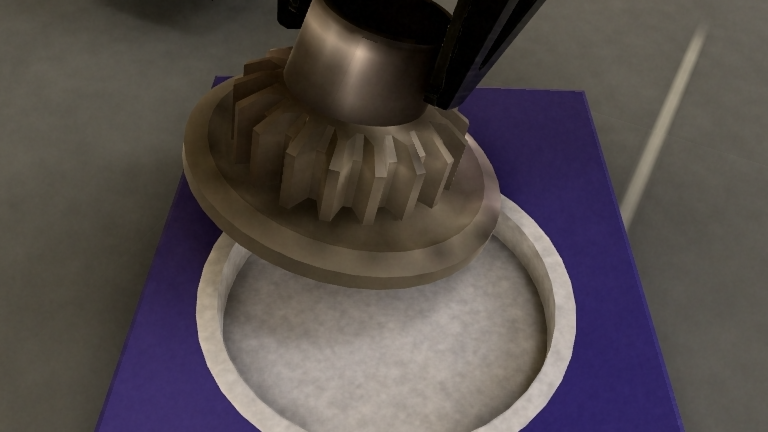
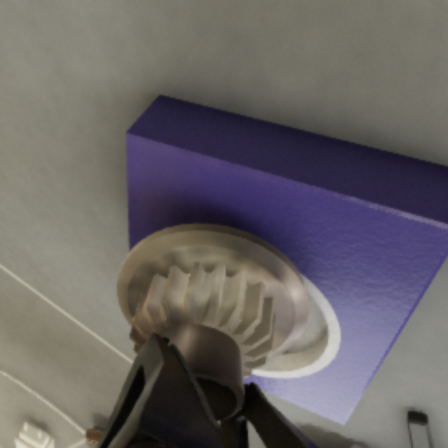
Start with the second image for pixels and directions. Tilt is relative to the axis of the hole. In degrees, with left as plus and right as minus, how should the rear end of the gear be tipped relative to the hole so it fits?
+12°
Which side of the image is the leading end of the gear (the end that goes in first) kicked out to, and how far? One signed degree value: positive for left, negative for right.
12°
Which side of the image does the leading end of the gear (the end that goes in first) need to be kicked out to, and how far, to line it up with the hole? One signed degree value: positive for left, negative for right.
-12°
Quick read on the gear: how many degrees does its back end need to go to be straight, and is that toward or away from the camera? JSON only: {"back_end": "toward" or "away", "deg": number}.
{"back_end": "away", "deg": 6}
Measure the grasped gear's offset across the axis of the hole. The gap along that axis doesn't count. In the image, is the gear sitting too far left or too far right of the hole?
Left
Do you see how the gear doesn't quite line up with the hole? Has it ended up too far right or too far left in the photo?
It's ended up too far left.
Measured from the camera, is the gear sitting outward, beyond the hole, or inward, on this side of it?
Inward
